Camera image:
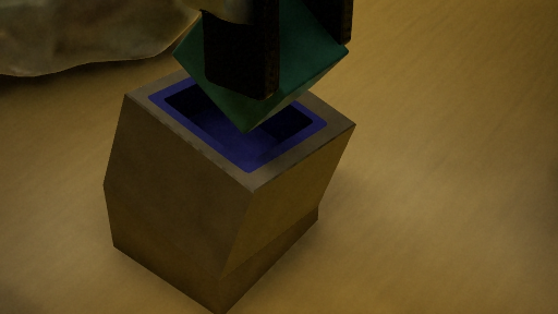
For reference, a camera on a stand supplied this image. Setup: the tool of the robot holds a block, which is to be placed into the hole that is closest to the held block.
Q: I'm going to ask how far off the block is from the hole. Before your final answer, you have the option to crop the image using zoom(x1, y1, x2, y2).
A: zoom(60, 0, 360, 300)
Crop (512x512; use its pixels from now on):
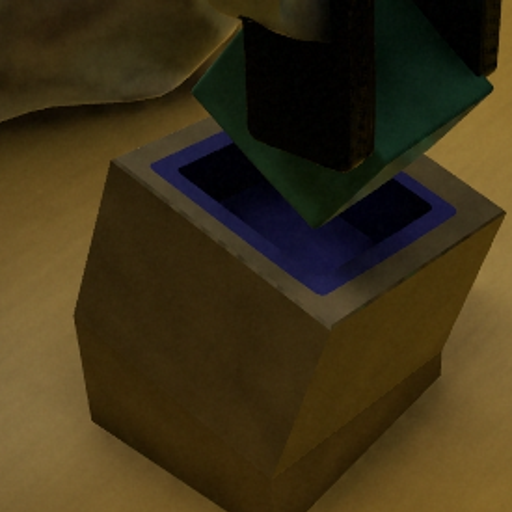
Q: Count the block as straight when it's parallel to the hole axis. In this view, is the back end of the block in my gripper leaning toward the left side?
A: No
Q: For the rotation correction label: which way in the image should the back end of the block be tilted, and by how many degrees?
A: Left, 16°
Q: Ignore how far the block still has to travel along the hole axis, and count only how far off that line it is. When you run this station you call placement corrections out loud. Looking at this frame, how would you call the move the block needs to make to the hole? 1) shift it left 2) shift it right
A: 2
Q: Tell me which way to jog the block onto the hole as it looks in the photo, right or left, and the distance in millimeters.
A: Right, 4 millimeters
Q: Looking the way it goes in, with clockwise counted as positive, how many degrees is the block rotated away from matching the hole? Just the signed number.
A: -3
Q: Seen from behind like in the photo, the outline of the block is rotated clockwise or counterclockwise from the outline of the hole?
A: counterclockwise
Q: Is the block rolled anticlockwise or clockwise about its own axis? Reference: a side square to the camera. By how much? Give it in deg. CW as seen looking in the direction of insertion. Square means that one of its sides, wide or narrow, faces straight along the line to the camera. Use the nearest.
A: Clockwise, 11 degrees
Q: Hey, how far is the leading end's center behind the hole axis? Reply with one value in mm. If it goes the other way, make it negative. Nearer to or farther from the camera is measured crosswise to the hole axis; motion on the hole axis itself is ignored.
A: -2
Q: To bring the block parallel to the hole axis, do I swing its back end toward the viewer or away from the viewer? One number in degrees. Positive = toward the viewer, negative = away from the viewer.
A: -15
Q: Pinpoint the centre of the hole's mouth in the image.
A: (309, 189)
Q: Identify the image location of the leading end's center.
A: (309, 125)
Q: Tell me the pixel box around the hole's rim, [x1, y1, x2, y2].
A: [175, 110, 435, 280]
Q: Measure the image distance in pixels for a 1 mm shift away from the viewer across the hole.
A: 3.1
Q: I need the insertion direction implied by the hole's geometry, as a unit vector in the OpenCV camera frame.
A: [-0.30, 0.74, 0.61]
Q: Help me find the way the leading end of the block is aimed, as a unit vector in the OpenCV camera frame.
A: [-0.50, 0.45, 0.74]
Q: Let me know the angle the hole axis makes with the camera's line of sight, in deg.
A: 55 degrees
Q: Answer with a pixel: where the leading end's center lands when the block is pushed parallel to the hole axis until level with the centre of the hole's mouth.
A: (288, 188)
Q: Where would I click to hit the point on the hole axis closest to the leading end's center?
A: (331, 127)
